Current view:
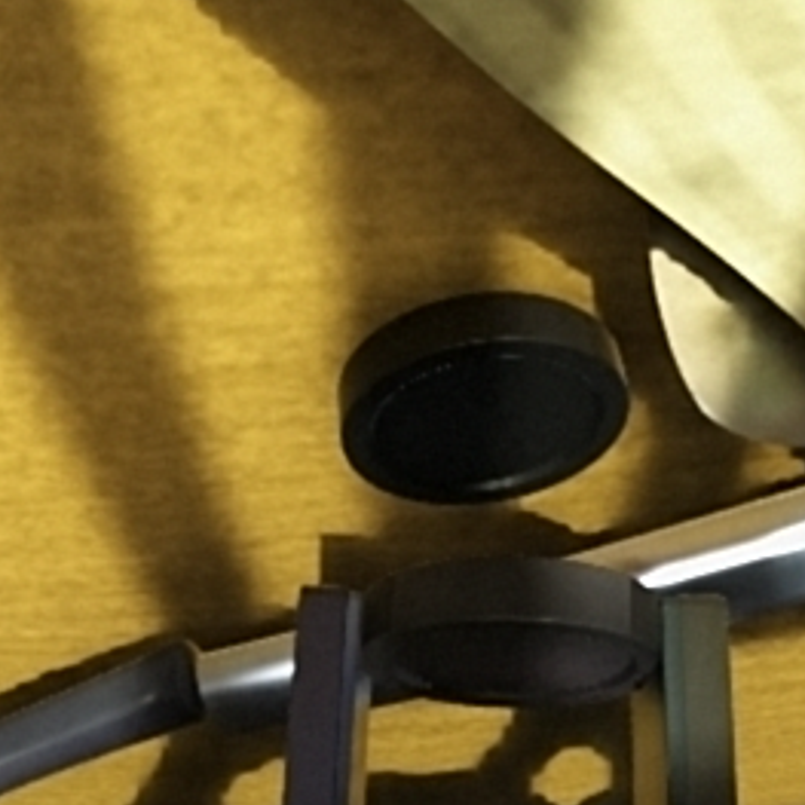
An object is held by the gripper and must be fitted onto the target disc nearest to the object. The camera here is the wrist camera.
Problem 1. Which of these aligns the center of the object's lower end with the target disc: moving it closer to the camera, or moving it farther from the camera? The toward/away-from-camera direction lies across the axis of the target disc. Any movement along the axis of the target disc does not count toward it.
Closer

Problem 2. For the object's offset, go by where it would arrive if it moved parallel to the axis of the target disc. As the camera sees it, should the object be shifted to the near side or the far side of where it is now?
the near side

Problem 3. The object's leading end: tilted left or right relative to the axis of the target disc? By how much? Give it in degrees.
10° right

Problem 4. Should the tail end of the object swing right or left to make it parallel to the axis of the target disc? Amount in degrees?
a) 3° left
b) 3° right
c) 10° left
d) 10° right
d

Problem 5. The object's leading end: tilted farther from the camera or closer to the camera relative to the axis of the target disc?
Closer

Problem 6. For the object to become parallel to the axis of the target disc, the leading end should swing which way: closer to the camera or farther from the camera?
Farther

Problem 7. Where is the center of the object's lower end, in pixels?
(512, 610)

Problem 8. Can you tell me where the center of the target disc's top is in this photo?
(487, 431)

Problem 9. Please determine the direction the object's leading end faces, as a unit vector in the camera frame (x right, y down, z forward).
[0.01, -0.85, 0.53]

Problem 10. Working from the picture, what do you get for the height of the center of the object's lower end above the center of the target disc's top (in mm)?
19.0

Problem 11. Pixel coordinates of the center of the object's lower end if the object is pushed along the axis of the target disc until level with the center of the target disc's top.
(486, 460)

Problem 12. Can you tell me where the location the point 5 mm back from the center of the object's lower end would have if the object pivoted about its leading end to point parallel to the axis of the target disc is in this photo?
(519, 654)
